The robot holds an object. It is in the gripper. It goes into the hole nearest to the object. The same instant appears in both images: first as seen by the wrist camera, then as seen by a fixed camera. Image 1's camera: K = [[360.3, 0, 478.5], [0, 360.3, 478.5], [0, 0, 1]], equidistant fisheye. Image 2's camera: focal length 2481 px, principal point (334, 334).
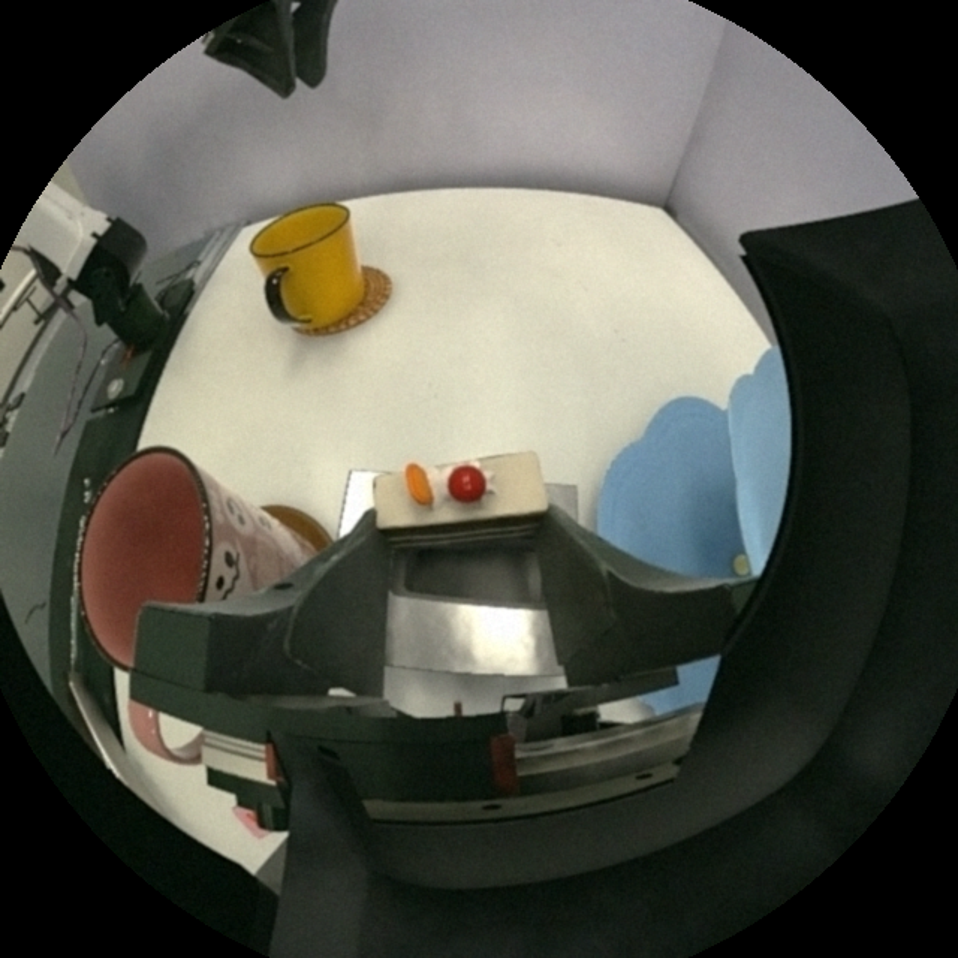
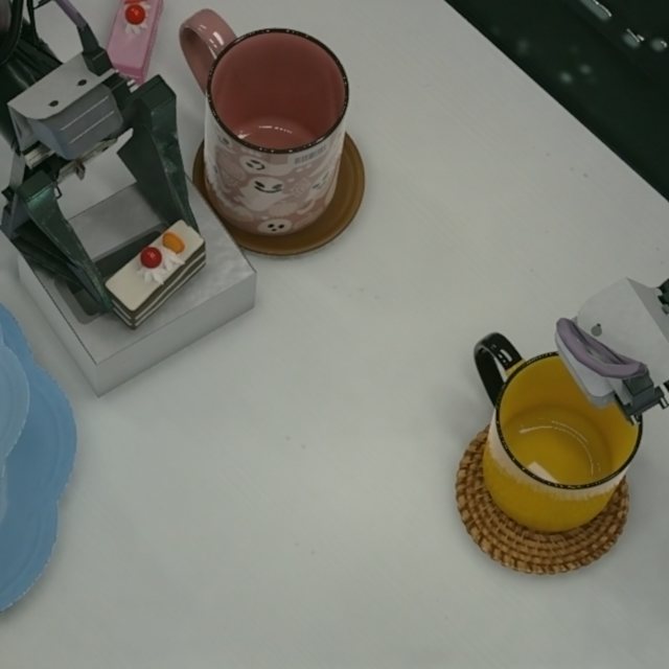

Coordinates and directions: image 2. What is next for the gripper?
Turn the object 12° clockwise, as seen from its top. Shift the object 21 mm left and 13 mm to the far side. Then slide it straight in.
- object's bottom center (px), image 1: (459, 519)
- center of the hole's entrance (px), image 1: (480, 568)
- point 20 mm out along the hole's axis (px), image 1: (482, 561)
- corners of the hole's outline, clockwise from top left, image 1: (409, 530), (553, 540), (552, 604), (402, 595)
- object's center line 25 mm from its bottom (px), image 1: (459, 499)
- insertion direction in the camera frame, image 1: [-0.03, 0.39, 0.92]
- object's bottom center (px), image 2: (156, 285)
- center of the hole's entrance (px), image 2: (122, 271)
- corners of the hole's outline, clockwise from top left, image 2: (62, 279), (156, 226), (182, 264), (88, 318)
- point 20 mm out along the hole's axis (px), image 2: (122, 258)
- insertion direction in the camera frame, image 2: [-0.07, 0.40, 0.91]
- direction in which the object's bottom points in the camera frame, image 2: [-0.06, 0.37, 0.93]
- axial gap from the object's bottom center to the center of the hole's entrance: 6 mm
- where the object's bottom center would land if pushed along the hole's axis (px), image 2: (156, 289)
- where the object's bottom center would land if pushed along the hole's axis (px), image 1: (459, 522)

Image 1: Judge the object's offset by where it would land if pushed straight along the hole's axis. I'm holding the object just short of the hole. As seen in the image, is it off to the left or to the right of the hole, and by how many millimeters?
To the left, 10 mm
